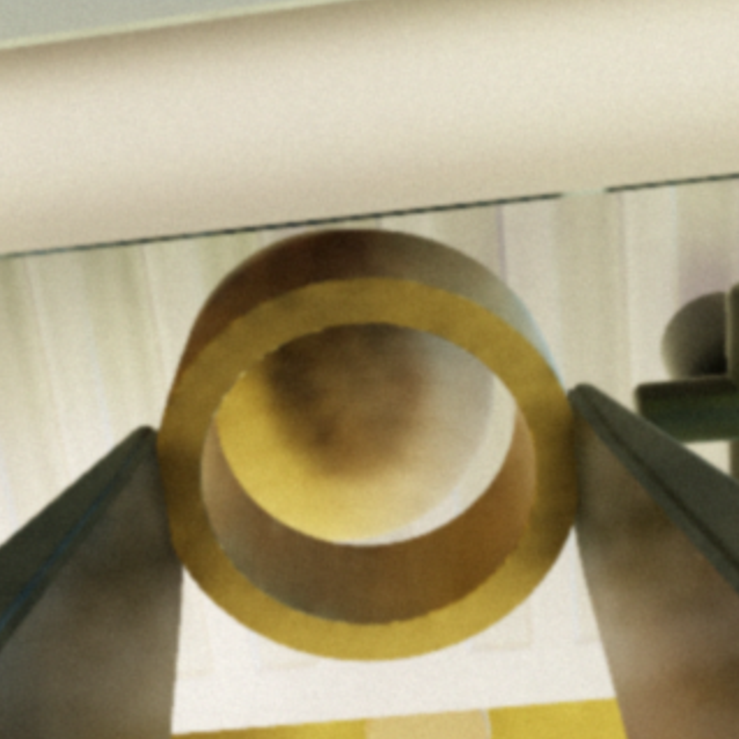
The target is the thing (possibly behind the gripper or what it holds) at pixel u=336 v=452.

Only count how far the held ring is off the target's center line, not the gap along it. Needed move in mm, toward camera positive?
-9.5 mm
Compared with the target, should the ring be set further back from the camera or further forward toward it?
Further back
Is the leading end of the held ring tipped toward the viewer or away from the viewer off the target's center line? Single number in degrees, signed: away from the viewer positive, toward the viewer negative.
0
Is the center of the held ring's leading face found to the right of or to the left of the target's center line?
Right
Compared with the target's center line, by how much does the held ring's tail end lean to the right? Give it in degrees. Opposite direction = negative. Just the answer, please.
0
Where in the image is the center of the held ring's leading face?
(365, 413)
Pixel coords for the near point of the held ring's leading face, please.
(365, 228)
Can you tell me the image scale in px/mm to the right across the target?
8.6
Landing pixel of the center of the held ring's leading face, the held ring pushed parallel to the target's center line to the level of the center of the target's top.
(364, 377)
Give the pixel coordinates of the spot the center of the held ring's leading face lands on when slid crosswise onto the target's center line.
(335, 492)
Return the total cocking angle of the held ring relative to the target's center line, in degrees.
0
